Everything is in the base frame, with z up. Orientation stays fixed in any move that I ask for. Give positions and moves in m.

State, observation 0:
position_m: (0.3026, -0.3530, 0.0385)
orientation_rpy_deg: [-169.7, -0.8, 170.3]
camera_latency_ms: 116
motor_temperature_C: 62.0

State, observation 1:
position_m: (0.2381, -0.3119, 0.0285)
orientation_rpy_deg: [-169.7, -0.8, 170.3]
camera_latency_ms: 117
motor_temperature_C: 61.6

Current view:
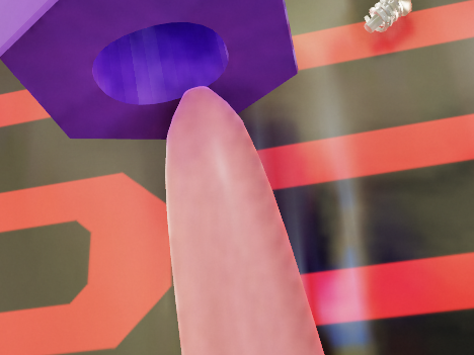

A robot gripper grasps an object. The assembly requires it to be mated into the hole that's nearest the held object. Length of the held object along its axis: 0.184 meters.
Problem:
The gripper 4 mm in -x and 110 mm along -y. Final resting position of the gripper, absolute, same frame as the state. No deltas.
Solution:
(0.2341, -0.4219, 0.0285)
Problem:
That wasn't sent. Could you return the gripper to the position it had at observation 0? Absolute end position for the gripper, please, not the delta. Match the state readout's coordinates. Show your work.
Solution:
Now at (0.2381, -0.3119, 0.0285)
Move by (0.0645, -0.0411, 0.0100)
x: 0.2381 + 0.0645 = 0.3026
y: -0.3119 - 0.0411 = -0.3530
z: 0.0285 + 0.0100 = 0.0385
Answer: (0.3026, -0.3530, 0.0385)
